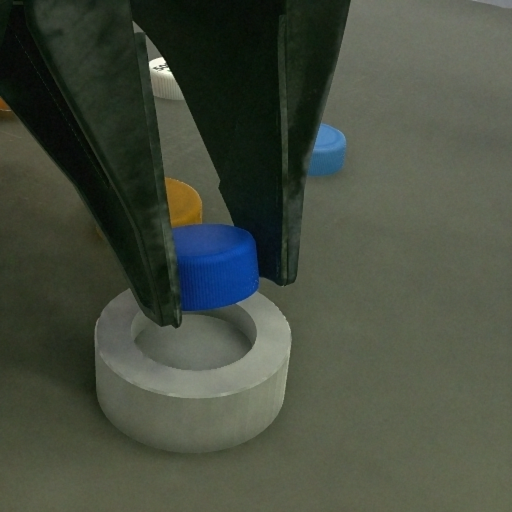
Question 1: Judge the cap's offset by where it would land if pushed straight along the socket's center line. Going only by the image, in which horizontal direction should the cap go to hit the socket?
Leftward
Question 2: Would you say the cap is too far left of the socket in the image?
No
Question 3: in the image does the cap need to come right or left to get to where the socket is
left
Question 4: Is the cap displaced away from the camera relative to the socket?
No
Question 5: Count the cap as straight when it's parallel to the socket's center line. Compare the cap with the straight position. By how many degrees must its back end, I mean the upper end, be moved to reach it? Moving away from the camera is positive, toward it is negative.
-14°
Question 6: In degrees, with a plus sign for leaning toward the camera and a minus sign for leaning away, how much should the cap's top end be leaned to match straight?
+14°
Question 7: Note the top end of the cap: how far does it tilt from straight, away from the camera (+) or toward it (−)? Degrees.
14°
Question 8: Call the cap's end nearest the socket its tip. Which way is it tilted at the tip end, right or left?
right
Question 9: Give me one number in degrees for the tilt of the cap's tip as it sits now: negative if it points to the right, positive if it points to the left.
-8°
